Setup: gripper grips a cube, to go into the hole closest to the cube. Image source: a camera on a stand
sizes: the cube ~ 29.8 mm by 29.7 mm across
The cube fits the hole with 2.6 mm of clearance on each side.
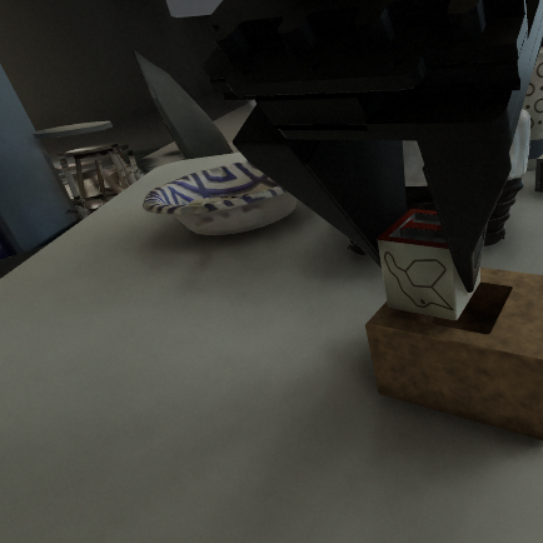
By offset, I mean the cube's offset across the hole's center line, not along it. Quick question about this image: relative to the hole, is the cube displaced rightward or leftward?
It's displaced leftward.
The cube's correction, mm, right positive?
10.0 mm
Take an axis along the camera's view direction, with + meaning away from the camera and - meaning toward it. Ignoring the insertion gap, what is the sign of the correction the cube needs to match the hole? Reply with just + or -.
-
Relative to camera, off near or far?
Far
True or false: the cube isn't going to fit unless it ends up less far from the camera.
True
